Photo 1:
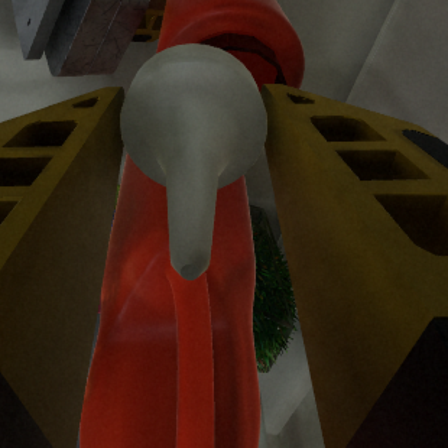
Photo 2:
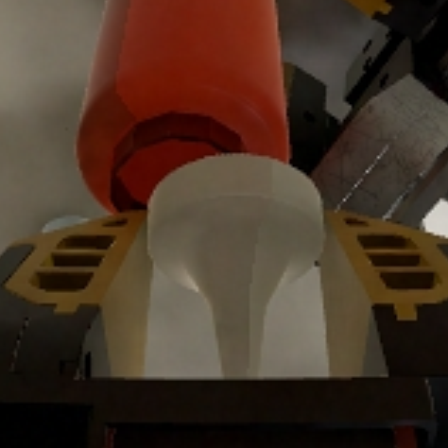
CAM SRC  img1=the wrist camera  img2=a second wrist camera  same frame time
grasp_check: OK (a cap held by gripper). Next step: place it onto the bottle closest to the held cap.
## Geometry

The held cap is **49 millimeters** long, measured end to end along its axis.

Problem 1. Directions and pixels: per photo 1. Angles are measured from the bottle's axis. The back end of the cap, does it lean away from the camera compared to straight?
No
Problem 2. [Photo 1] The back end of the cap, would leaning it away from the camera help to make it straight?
Yes
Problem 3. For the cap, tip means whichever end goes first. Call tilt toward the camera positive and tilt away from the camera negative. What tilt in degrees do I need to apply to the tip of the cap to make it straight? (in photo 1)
+10.9°
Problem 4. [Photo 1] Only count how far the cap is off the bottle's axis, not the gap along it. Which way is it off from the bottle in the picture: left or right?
Left
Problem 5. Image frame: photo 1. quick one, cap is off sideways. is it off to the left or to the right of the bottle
to the left
